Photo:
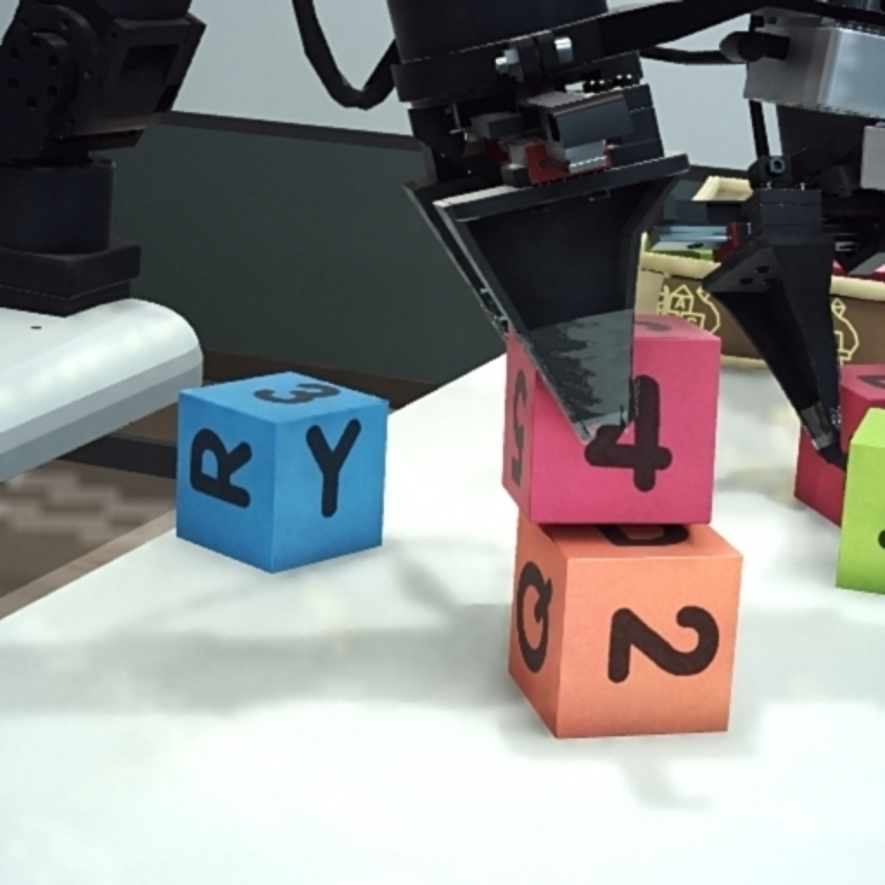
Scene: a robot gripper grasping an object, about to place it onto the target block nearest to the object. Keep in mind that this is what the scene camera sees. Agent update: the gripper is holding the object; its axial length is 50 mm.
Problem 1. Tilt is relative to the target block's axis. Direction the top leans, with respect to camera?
Away from the camera.

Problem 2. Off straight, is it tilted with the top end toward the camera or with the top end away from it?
Top away

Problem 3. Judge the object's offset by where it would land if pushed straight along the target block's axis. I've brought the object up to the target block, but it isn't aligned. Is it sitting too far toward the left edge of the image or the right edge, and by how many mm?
The left edge, 7.4 mm

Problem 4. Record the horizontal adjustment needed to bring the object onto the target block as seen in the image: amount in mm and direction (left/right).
7.4 mm right

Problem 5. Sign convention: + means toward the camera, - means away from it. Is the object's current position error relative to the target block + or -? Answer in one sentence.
The error is -.

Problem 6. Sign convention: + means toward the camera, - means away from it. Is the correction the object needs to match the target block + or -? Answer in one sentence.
The correction is +.

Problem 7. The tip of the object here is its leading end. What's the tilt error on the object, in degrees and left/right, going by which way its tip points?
1.5° right
